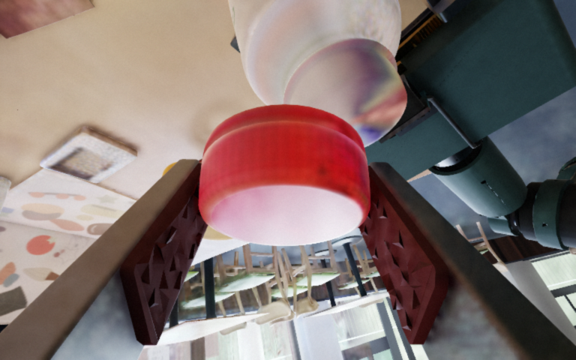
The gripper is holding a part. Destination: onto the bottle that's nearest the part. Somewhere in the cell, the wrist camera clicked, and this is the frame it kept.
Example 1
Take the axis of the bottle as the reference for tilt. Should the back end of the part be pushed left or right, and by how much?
Right, 11°

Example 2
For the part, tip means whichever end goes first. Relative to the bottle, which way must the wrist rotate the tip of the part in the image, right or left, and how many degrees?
Left, 11 degrees

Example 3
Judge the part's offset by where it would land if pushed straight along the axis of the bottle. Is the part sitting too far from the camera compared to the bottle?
No

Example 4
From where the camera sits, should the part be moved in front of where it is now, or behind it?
behind

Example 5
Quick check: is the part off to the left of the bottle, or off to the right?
It's off to the left.

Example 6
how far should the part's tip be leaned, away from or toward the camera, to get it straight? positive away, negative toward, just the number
-4°

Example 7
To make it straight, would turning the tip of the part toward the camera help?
Yes
